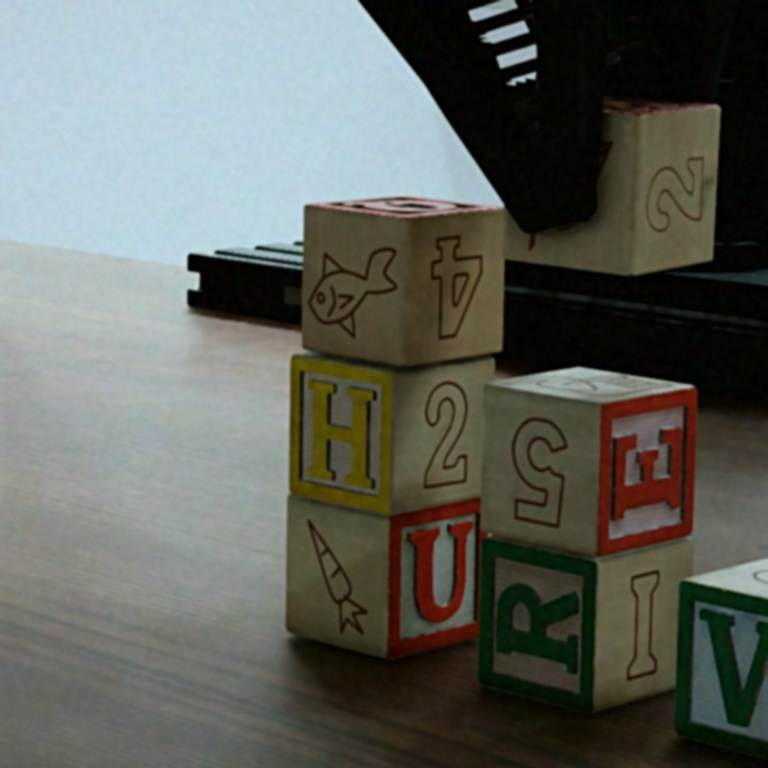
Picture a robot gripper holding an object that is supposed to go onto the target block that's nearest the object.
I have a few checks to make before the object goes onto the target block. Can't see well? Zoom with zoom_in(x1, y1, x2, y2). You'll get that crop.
zoom_in(318, 20, 768, 470)
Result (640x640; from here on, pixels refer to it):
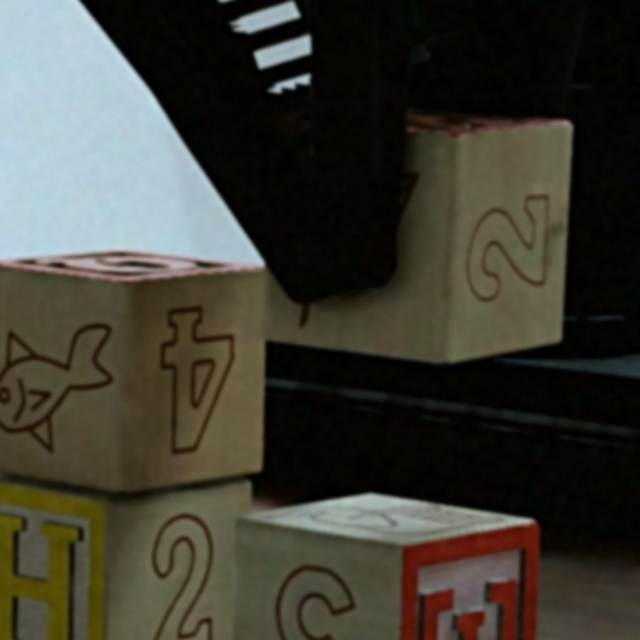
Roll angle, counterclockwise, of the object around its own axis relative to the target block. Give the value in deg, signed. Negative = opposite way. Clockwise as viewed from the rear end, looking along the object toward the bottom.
7.1
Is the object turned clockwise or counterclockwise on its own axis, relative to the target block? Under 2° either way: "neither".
Counterclockwise
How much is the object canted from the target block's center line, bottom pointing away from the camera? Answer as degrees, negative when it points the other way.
0.8
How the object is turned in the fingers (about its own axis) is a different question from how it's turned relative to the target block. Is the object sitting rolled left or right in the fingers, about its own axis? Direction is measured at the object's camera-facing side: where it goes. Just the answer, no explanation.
Right
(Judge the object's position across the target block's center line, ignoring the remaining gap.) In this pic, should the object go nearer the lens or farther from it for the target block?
Farther
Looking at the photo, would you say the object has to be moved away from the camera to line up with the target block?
Yes
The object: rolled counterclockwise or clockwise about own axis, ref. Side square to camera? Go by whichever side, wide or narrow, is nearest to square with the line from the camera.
Clockwise
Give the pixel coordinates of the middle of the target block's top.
(387, 517)
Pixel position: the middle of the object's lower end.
(411, 342)
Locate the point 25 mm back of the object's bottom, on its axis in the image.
(420, 155)
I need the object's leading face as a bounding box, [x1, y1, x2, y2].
[255, 319, 565, 366]
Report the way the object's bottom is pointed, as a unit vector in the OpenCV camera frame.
[-0.03, 0.98, 0.18]
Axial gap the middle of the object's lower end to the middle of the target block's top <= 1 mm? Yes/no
No
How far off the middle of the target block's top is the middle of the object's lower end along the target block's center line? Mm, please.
24.1 mm
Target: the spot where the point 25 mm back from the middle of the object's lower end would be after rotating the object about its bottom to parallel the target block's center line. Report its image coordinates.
(416, 155)
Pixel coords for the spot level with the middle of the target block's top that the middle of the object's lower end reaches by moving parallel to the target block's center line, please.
(406, 519)
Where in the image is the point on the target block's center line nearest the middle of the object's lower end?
(392, 339)
